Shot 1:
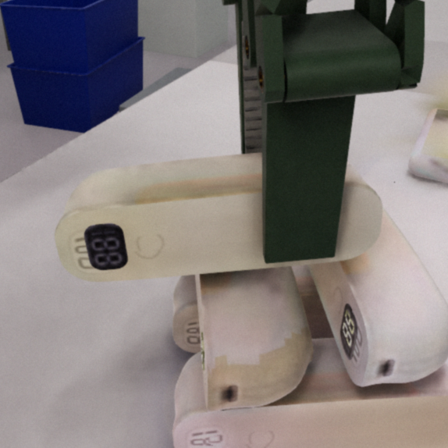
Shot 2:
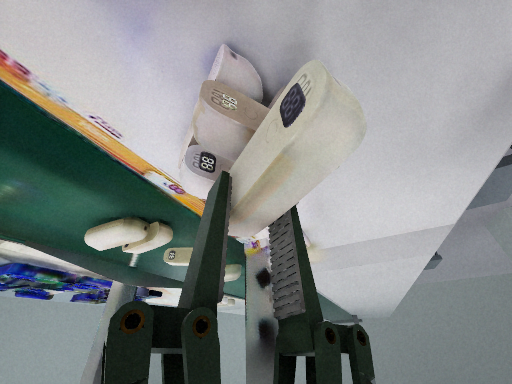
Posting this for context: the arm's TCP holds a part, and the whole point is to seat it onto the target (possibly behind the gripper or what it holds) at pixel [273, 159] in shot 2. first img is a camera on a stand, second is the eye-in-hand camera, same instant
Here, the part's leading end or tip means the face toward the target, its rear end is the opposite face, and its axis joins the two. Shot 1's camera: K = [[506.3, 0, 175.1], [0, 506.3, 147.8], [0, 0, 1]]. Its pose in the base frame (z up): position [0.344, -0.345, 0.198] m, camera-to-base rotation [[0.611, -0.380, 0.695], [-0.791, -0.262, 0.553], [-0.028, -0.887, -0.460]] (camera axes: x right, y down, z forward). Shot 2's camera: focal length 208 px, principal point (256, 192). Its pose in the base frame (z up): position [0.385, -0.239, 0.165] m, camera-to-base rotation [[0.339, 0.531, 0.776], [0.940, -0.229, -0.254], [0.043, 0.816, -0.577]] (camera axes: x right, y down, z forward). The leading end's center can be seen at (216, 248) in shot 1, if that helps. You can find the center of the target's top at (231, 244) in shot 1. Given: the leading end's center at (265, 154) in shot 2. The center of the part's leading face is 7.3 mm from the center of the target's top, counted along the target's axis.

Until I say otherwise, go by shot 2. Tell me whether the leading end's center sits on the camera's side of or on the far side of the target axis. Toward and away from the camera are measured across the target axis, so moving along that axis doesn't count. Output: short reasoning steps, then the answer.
Shot 2: leading end at (265, 154), target at (273, 159)
Shot 1: leading end at (216, 248), target at (231, 244)
Let g be the gap along the axis, d the offset away from shot 2's camera, and s the offset to the right in shot 2
s ≈ -4.4 mm
In shot 2 it looks -3.5 mm out along the axis: 0.72 g + 0.69 d + 0.01 s = -3.5
In shot 1 it looks -5.5 mm across the axis (right is positive): 0.69 d - 0.73 s = -5.5
Solving: g = 7.3 mm, d = -12.6 mm
Answer: Camera's side
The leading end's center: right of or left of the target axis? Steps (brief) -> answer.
Leading end at (265, 154), target at (273, 159)
Gap along the axis ≈ 7.3 mm
Pushed straight on, it lands at (265, 146)
Its miss has a component of 6.8 px left
Scale that way ≈ 1.54 px/mm
Offset = 6.8 / 1.54 = 4.4 mm
Answer: Left
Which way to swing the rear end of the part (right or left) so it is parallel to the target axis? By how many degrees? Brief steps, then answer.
Leading end at (265, 154)
30 mm back along its center line: (271, 193)
If it were straight, that would be at (270, 195)
The difference has a component of 2.0 px right
At about 1.93 px/mm, that's 2.0 / 1.93 = 1.0 mm
Its rear end leans asin(1.0 / 30) = 2° that way, so its leading end points left
Answer: 2° left
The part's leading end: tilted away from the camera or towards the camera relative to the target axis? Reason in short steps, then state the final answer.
Leading end at (265, 154)
30 mm back along its center line: (271, 193)
If it were straight, that would be at (270, 195)
The difference has a component of 1.7 px towards the camera
At about 1.08 px/mm, that's 1.7 / 1.08 = 1.6 mm
Its rear end leans asin(1.6 / 30) = 3° that way, so its leading end points away from the camera
Answer: Away
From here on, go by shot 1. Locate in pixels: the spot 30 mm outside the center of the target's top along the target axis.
(232, 181)
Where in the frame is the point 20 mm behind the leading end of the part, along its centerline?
(213, 205)
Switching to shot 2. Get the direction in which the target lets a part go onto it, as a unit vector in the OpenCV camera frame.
[-0.04, -0.82, 0.58]
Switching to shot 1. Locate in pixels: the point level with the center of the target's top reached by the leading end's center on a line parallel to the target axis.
(216, 263)
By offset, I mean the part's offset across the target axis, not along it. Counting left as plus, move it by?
-5.7 mm
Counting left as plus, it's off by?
5.7 mm
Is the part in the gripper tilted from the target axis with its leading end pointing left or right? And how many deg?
4° right
